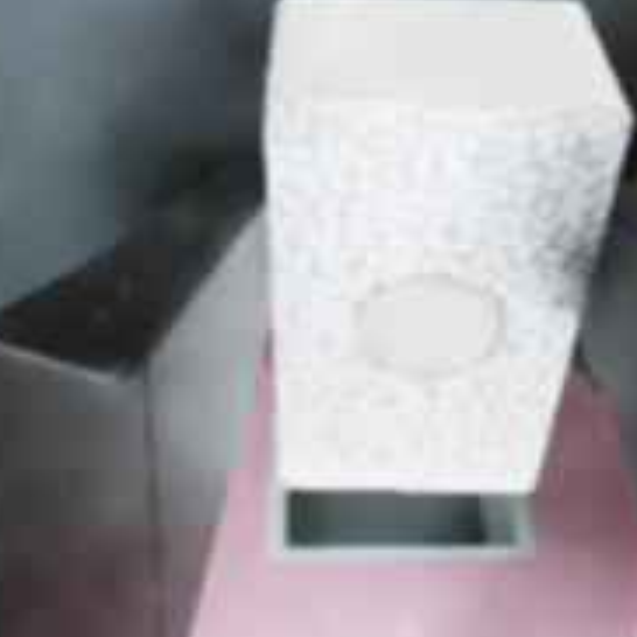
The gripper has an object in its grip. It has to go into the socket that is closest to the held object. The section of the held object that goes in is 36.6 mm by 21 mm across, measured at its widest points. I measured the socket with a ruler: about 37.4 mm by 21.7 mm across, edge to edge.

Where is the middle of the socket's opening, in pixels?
(395, 480)

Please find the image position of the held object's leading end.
(402, 425)

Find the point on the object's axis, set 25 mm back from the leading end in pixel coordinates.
(413, 319)

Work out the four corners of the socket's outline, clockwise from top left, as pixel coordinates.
(286, 422), (494, 421), (517, 545), (282, 548)

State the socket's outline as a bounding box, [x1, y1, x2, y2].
[282, 421, 517, 548]

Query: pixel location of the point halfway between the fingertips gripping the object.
(411, 207)

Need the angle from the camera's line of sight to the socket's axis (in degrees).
30

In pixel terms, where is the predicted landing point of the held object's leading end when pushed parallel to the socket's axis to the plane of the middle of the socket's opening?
(394, 494)

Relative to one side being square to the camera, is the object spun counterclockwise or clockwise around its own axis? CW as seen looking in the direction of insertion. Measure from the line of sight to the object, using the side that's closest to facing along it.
Counterclockwise

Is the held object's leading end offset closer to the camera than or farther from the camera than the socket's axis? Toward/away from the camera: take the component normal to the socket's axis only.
Closer

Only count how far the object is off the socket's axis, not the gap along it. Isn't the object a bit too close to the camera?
Yes

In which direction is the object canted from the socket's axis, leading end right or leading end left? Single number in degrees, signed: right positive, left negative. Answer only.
0

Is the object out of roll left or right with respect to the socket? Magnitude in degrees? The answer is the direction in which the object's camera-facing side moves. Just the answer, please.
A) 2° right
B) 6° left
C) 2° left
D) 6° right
C

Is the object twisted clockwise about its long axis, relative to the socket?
Yes
